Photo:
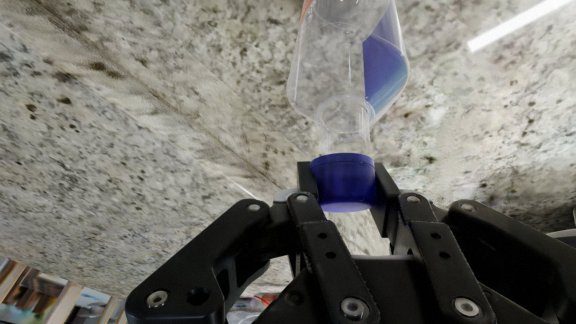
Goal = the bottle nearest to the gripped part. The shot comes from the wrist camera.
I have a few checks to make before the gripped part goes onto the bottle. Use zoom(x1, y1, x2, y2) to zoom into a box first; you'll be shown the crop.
zoom(280, 100, 410, 230)
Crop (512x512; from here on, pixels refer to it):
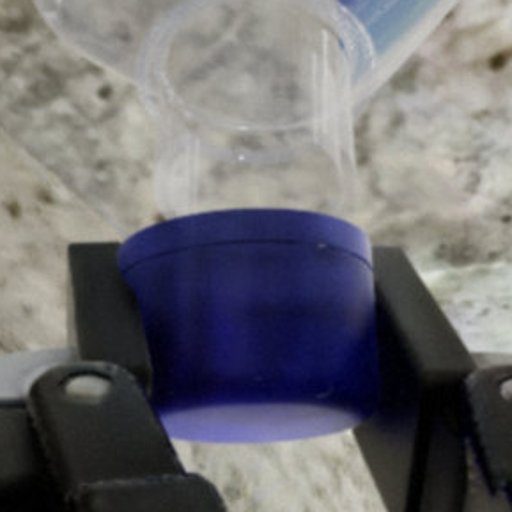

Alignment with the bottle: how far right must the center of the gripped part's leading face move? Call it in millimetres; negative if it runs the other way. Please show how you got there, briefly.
Leading end at (241,250), bottle at (253,188)
Gap along the axis ≈ 6.3 mm
Pushed straight on, it lands at (242,214)
Its miss has a component of 10.5 px left
Scale that way ≈ 7.99 px/mm
Offset = 10.5 / 7.99 = 1.3 mm
Answer: 1.3

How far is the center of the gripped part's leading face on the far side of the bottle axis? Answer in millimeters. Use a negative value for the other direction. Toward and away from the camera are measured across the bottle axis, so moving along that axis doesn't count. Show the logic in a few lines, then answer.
Leading end at (241,250), bottle at (253,188)
Gap along the axis ≈ 6.3 mm
Pushed straight on, it lands at (242,214)
Its miss has a component of 25.3 px away from the camera
Scale that way ≈ 5.41 px/mm
Offset = 25.3 / 5.41 = 4.7 mm
Answer: 4.7

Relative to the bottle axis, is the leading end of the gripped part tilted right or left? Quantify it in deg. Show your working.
Leading end at (241,250)
20 mm back along its center line: (249,408)
If it were straight, that would be at (239,381)
The difference has a component of 11.1 px right
At about 8.63 px/mm, that's 11.1 / 8.63 = 1.3 mm
Its back end leans asin(1.3 / 20) = 4° that way, so its leading end points left
Answer: left, 4°

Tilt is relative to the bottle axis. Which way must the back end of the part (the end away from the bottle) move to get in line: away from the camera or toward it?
Toward it

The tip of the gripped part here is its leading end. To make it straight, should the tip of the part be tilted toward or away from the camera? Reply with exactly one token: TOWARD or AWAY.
AWAY
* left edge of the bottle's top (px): (151,188)
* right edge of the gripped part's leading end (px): (369,244)
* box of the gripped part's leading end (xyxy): [116, 207, 369, 287]
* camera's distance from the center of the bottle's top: 16.3 cm
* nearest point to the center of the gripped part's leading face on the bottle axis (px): (252,225)
